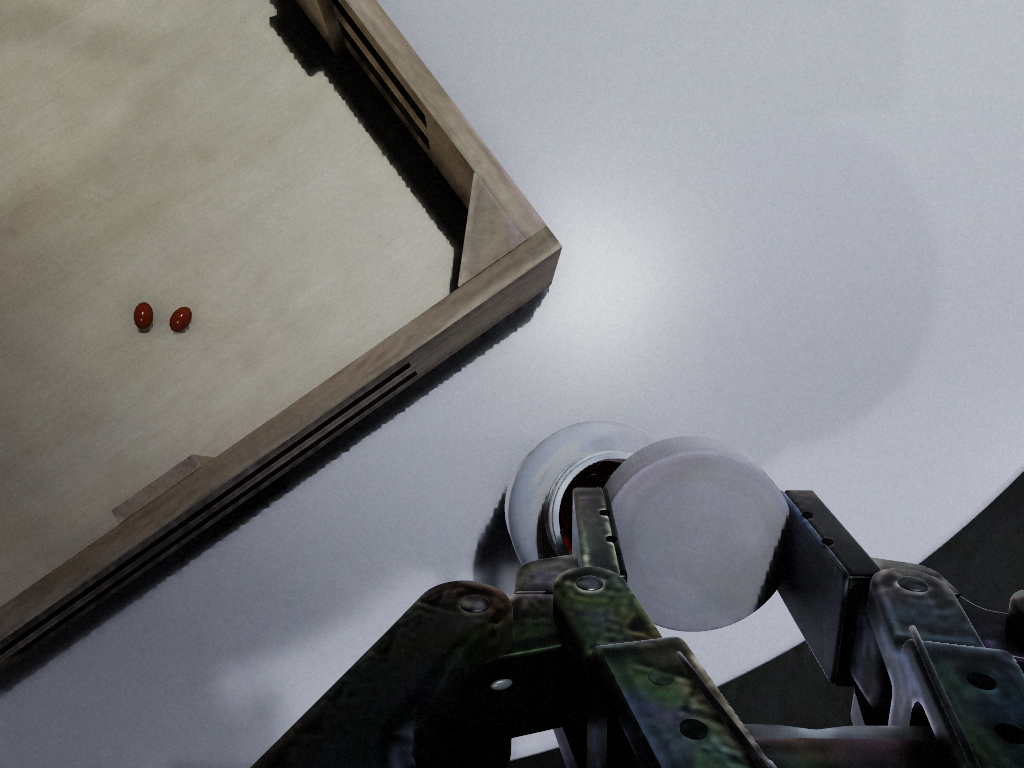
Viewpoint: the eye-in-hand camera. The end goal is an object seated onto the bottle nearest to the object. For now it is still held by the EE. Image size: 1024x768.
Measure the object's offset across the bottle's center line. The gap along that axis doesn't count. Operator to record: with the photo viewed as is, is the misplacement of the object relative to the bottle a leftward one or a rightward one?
Rightward

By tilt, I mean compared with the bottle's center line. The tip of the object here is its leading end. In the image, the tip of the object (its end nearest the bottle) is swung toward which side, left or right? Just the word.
right

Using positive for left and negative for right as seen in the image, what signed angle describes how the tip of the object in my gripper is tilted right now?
-2°

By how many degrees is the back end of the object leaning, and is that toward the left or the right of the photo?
2°, toward the left.

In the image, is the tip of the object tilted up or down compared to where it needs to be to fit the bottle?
up
